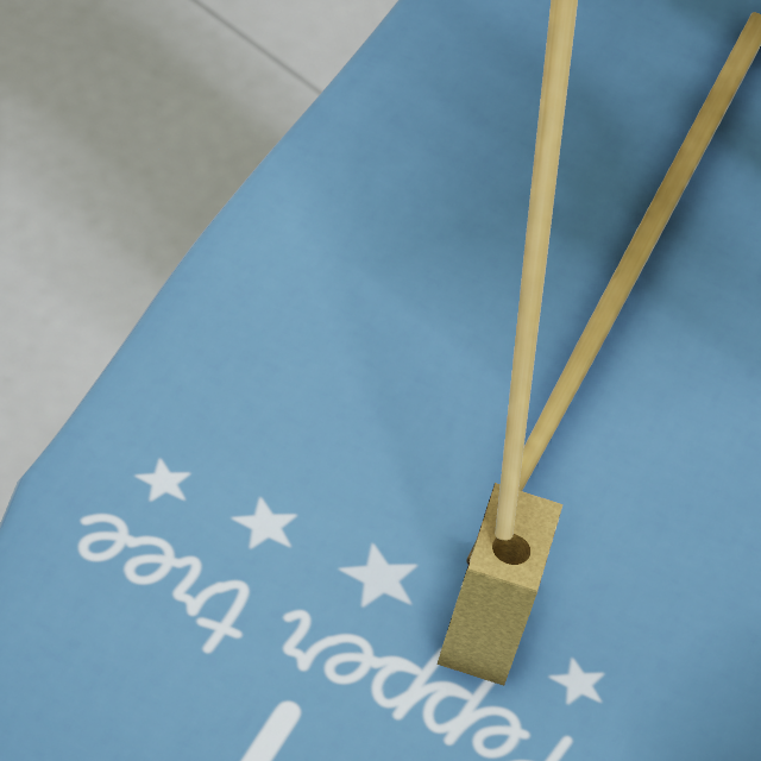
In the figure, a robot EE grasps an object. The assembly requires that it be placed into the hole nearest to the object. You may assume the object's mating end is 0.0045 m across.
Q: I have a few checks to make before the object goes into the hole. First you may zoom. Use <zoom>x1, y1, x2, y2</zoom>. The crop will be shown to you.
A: <zoom>420, 430, 590, 600</zoom>
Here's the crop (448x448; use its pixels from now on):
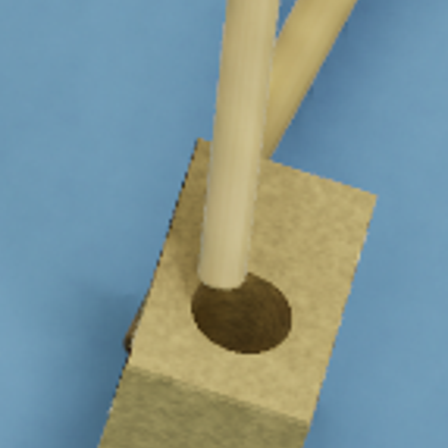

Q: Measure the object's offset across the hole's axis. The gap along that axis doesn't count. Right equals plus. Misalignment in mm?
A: -3 mm

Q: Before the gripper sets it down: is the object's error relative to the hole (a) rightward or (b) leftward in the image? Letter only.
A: b

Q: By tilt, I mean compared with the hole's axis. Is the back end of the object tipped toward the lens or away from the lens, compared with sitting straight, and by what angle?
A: Away from the lens, 21°

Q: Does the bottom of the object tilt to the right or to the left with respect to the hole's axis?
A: Right

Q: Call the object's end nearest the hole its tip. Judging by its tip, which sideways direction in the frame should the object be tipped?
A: Left

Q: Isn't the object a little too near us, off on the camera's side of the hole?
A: Yes

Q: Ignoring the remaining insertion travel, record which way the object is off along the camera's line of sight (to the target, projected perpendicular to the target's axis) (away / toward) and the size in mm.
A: Toward, 1 mm
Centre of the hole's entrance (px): [241, 312]
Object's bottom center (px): [221, 280]
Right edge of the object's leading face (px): [244, 284]
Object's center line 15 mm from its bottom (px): [238, 132]
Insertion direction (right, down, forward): [-0.17, 0.64, 0.75]
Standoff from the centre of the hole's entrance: 5 mm
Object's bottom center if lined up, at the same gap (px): [252, 281]
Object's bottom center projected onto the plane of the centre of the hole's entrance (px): [211, 311]
